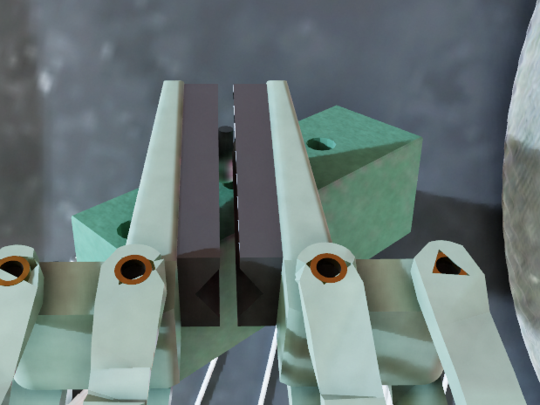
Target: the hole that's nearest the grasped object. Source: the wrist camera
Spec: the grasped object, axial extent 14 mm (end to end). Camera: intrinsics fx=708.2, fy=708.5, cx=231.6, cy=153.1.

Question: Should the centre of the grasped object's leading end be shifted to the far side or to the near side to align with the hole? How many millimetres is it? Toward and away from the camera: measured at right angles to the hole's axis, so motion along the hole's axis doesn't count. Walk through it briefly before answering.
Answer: Leading end at (224,178), hole at (238,182)
Gap along the axis ≈ 3.9 mm
Pushed straight in, it lands at (224,192)
Its miss has a component of 10.1 px to the near side
Scale that way ≈ 1.98 px/mm
Offset = 10.1 / 1.98 = 5.1 mm
=> 5.1 mm to the far side

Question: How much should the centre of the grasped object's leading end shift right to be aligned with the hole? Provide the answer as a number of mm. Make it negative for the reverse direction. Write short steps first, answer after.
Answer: Leading end at (224,178), hole at (238,182)
Gap along the axis ≈ 3.9 mm
Pushed straight in, it lands at (224,192)
Its miss has a component of 13.4 px left
Scale that way ≈ 3.97 px/mm
Offset = 13.4 / 3.97 = 3.4 mm
=> 3.4

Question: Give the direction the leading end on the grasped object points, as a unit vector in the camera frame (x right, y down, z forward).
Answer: [-0.03, 0.89, 0.46]

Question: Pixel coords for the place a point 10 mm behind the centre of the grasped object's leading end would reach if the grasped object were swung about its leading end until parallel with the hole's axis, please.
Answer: (224,142)

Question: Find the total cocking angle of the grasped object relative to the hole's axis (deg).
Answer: 2
